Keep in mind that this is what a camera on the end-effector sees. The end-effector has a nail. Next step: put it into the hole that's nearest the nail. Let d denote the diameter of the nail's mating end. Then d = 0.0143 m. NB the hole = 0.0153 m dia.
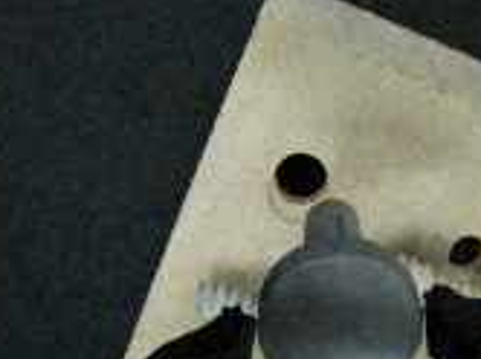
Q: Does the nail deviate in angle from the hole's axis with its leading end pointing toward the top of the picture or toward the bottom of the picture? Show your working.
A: Leading end at (331, 223)
50 mm back along its center line: (339, 321)
If it were straight, that would be at (337, 283)
The difference has a component of 38.6 px toward the bottom of the picture
At about 4.81 px/mm, that's 38.6 / 4.81 = 8.0 mm
Its rear end leans asin(8.0 / 50) = 9° that way, so its leading end points toward the top of the picture
Answer: up
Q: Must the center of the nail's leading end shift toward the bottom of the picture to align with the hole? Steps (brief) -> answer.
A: Leading end at (331, 223), hole at (300, 179)
Gap along the axis ≈ 23.0 mm
Pushed straight in, it lands at (329, 204)
Its miss has a component of 24.7 px toward the bottom of the picture
Scale that way ≈ 3.43 px/mm
Offset = 24.7 / 3.43 = 7.2 mm
Answer: no
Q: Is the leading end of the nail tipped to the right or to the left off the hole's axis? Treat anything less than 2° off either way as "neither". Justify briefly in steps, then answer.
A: Leading end at (331, 223)
50 mm back along its center line: (339, 321)
If it were straight, that would be at (337, 283)
The difference has a component of 3.0 px to the right
At about 5.13 px/mm, that's 3.0 / 5.13 = 0.6 mm
Its rear end leans asin(0.6 / 50) = 1° that way, so its leading end points to the left
Answer: neither
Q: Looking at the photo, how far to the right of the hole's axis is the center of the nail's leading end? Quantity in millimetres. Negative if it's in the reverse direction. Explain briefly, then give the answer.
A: Leading end at (331, 223), hole at (300, 179)
Gap along the axis ≈ 23.0 mm
Pushed straight in, it lands at (329, 204)
Its miss has a component of 29.6 px to the right
Scale that way ≈ 3.5 px/mm
Offset = 29.6 / 3.5 = 8.5 mm
Answer: 8.5
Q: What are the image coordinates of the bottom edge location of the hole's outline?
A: (300, 205)
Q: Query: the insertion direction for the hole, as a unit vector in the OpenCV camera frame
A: [0.03, -0.15, 0.99]
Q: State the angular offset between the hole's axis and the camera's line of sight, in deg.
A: 10°
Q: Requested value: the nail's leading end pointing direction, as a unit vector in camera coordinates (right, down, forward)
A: [0.02, -0.31, 0.95]
